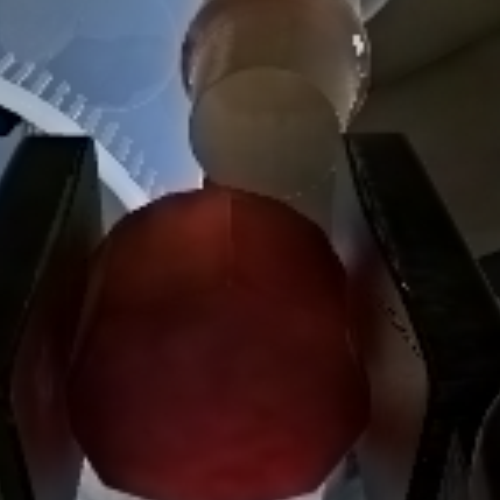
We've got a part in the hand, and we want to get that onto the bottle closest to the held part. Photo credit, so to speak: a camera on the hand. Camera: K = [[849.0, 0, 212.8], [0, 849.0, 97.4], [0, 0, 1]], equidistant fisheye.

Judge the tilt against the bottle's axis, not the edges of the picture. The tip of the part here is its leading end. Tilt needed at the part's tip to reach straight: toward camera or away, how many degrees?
Toward, 6°
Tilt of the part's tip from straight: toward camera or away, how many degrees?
Away, 6°
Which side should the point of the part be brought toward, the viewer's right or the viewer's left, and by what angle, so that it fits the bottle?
The viewer's right, 7°
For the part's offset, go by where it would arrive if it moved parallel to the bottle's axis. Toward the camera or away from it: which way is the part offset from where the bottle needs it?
Away
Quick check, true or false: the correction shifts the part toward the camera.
True
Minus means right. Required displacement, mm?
-2.0 mm
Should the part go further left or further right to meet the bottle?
right
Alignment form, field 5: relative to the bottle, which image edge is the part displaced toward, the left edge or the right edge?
Left edge
